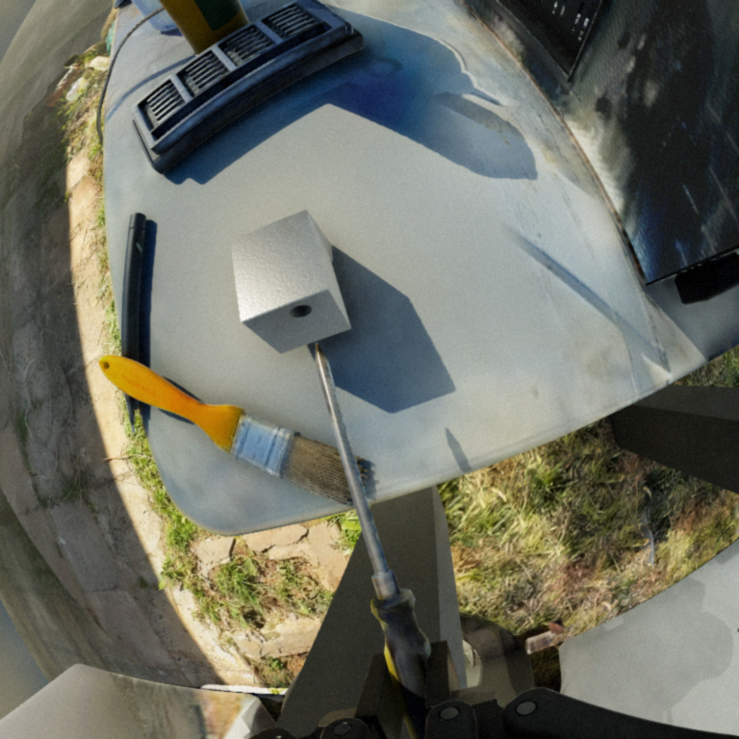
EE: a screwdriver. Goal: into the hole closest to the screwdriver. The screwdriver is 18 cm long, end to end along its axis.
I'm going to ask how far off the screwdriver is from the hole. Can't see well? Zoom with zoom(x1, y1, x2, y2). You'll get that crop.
zoom(250, 280, 410, 440)
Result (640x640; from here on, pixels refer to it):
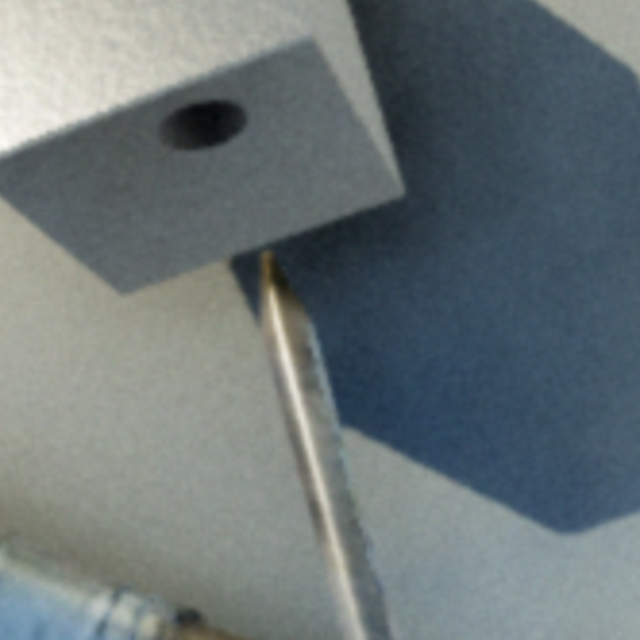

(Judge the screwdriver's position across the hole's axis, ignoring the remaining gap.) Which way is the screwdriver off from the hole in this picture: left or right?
right

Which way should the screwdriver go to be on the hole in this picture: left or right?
left

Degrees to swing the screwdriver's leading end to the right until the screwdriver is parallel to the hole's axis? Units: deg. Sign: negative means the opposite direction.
-1

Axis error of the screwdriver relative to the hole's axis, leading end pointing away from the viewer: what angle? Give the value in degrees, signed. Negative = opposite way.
-1

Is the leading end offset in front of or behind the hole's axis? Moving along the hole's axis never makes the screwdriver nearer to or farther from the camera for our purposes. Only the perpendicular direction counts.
In front

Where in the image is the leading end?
(267, 253)

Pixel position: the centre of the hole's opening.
(202, 126)

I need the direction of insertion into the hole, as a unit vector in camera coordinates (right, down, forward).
[-0.28, -0.91, 0.31]

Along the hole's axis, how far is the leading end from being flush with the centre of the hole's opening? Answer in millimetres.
16.3 mm

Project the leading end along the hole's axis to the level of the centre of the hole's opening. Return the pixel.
(229, 104)
